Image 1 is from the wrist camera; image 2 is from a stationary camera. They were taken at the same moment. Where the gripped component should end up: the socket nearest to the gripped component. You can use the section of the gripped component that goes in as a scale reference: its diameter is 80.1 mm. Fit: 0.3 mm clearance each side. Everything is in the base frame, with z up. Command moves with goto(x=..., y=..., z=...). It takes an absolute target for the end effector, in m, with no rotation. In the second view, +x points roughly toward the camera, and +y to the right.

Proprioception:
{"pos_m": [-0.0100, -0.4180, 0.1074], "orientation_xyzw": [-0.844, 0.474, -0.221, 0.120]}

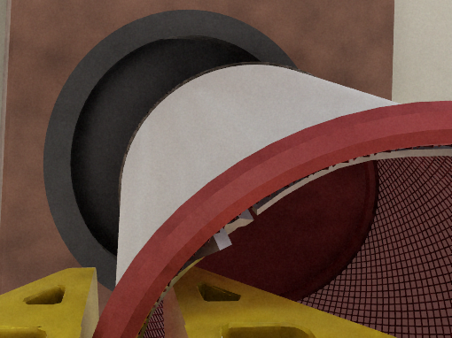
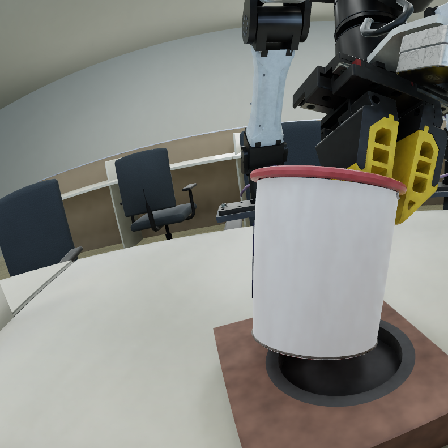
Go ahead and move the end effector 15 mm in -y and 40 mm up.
goto(x=-0.0100, y=-0.4330, z=0.1474)
